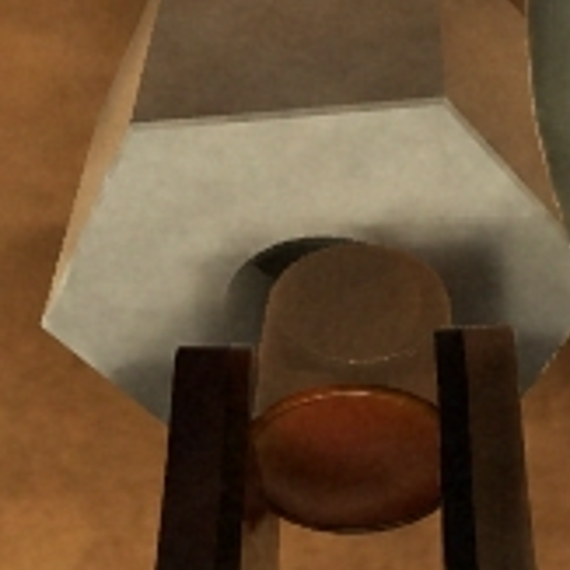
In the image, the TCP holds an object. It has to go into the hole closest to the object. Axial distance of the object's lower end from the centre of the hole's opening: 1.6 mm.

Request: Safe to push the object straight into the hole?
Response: No. Shift the object 3.6 mm left and 2.5 mm farther from the camera. Then slide it straight in.
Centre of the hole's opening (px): (322, 307)
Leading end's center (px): (358, 303)
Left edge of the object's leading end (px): (266, 300)
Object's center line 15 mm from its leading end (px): (354, 431)
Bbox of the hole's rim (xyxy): [224, 236, 419, 373]
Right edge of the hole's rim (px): (421, 309)
